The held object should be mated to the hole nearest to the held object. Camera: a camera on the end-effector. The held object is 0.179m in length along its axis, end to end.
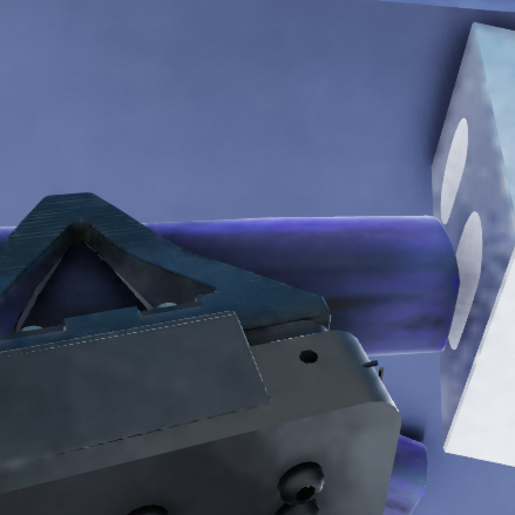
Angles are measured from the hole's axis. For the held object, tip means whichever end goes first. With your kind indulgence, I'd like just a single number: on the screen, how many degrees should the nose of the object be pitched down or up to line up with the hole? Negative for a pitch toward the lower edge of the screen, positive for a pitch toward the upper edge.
-12.8°
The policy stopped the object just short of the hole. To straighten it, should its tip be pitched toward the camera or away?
Its tip should be pitched toward the camera.
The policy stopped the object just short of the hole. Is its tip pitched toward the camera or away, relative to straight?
Its tip is pitched away from the camera.
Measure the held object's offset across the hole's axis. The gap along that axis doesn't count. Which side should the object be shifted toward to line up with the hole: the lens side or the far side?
the lens side
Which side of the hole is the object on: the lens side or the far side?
the far side
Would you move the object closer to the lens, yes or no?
Yes
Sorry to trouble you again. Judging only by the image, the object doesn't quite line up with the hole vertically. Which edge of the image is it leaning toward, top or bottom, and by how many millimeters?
Bottom, 2 mm
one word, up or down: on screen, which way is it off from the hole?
down
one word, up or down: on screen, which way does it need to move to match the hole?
up
